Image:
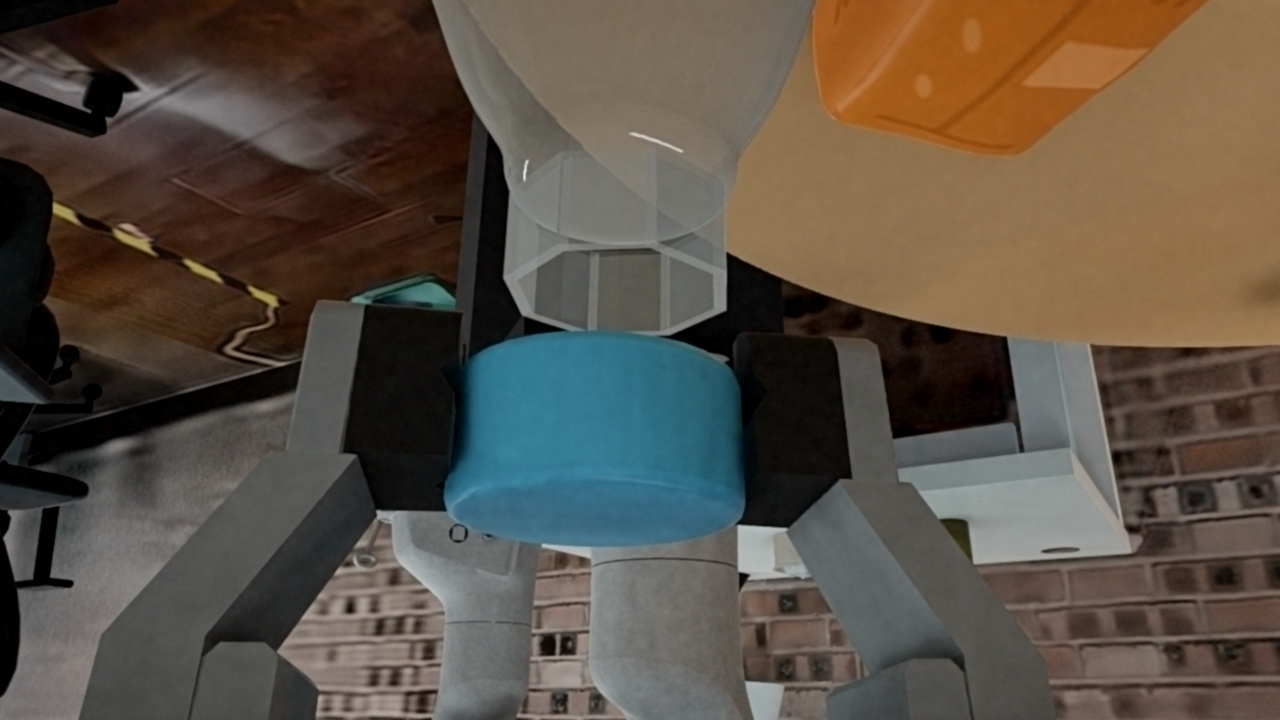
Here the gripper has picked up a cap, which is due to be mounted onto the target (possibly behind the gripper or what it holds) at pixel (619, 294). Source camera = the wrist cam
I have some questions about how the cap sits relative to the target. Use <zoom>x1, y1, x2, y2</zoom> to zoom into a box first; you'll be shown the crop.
<zoom>340, 120, 850, 630</zoom>
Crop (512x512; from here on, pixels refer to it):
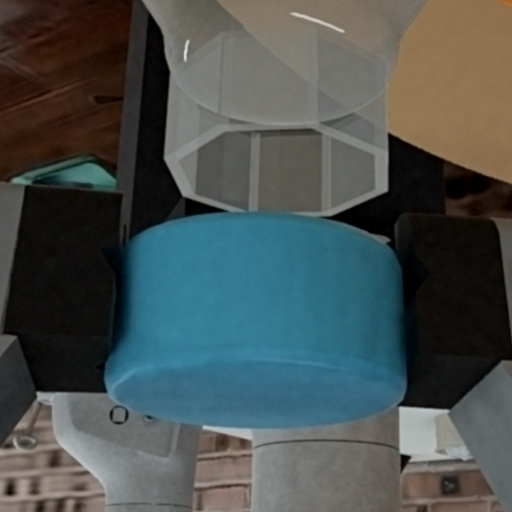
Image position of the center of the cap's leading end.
[259, 266]
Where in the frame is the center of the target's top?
[280, 175]
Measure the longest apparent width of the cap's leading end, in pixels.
285 px
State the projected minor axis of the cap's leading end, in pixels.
105 px
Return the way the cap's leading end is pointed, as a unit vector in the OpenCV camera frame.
[0.00, -0.92, 0.39]
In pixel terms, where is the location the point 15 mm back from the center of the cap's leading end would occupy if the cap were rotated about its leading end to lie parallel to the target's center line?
[255, 402]
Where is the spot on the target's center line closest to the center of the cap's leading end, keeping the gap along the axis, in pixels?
[278, 258]
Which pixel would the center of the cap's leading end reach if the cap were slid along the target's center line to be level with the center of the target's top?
[262, 184]
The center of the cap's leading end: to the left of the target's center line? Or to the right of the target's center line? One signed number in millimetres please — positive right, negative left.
-2.0
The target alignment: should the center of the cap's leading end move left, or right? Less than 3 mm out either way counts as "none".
none
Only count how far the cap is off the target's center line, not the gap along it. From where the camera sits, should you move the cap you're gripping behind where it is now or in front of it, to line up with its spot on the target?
In front
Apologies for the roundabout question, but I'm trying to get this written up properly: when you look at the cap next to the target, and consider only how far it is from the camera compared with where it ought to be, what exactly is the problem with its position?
It's too far from the camera
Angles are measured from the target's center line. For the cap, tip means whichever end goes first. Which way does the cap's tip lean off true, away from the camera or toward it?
Away
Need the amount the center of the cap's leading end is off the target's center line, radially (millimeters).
3.2 mm
